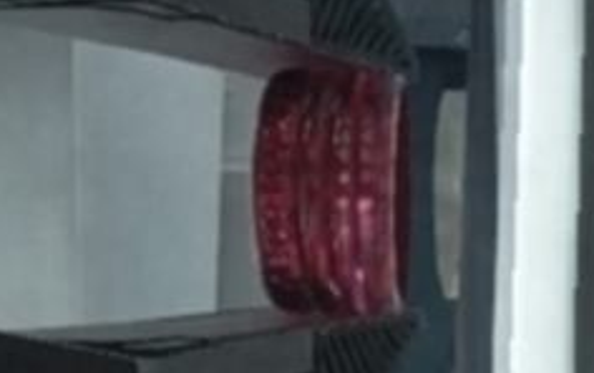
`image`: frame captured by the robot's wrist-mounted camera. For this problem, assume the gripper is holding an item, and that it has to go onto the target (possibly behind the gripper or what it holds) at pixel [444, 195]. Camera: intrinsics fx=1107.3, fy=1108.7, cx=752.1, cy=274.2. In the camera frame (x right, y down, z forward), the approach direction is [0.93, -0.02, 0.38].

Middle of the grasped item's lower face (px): (404, 194)
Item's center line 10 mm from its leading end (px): (337, 192)
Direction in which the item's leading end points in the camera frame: [0.97, 0.01, 0.23]
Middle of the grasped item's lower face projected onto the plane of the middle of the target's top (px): (445, 194)

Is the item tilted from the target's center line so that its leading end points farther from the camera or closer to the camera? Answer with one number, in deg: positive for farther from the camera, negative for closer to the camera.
-9

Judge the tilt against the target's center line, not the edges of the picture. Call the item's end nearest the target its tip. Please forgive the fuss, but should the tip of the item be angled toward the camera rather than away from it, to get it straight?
No

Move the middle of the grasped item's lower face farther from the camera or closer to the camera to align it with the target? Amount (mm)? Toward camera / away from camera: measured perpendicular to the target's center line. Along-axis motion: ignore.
Unclear from this view: somewhere between 8.0 mm closer and 7.0 mm farther. A closer look or another angle would help.
